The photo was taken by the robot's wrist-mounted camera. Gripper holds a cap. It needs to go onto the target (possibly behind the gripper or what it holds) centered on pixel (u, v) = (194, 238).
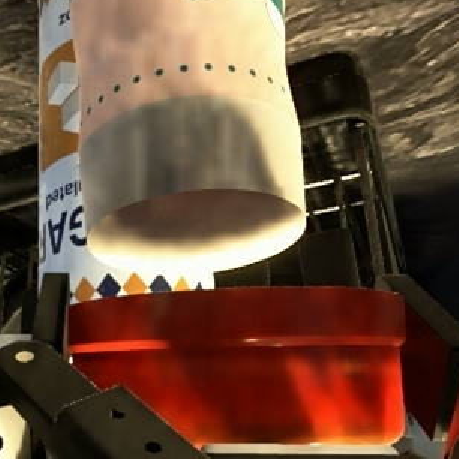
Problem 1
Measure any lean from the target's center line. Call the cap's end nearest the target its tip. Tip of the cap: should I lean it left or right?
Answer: Left.

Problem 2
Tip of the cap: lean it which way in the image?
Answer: Left

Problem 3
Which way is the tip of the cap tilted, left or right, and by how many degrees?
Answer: Right, 3 degrees

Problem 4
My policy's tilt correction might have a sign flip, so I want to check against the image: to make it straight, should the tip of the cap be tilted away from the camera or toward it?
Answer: The tip should be tilted away from the camera.

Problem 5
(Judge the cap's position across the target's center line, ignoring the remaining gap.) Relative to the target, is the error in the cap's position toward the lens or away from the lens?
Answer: Toward the lens

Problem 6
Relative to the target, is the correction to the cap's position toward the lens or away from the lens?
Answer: Away from the lens

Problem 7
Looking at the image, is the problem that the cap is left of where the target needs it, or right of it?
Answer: It's right of it.
